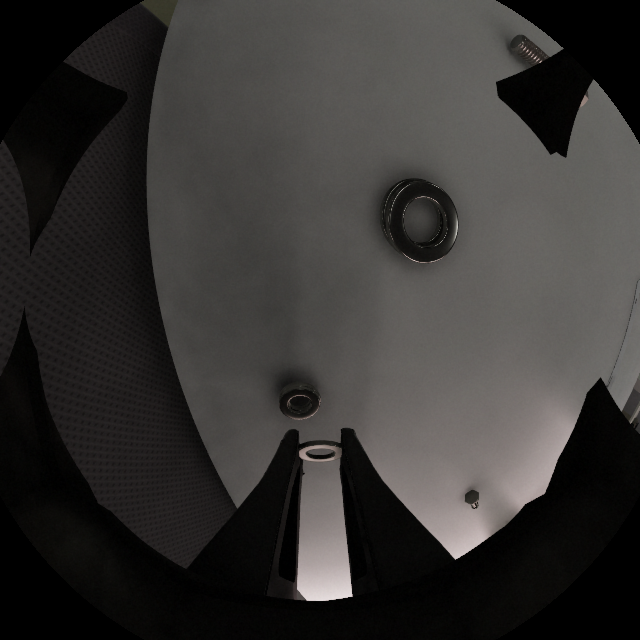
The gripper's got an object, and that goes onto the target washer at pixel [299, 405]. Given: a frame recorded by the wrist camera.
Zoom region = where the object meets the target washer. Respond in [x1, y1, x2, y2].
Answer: [250, 350, 400, 500]
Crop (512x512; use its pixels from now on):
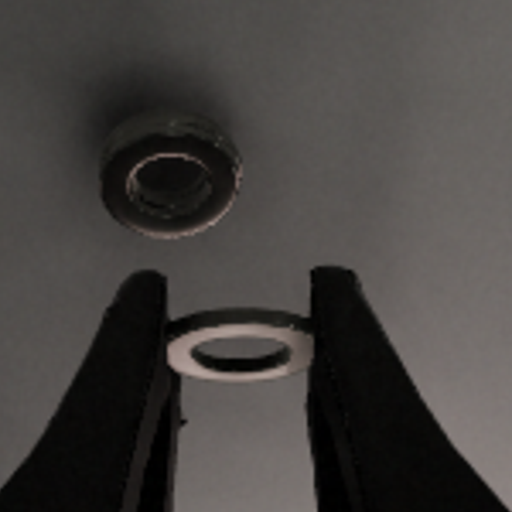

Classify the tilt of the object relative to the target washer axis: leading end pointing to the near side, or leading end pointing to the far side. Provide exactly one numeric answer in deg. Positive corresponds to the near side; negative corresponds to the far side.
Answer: 17

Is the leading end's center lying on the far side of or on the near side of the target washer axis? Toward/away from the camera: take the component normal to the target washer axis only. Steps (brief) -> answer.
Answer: Leading end at (240, 341), target washer at (169, 188)
Gap along the axis ≈ 27.5 mm
Pushed straight on, it lands at (214, 195)
Its miss has a component of 12.2 px to the far side
Scale that way ≈ 5.43 px/mm
Offset = 12.2 / 5.43 = 2.2 mm
So: far side
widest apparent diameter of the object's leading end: 170 px
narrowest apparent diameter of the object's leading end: 63 px
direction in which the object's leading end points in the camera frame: [-0.02, -0.61, 0.79]
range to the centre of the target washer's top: 12.1 cm
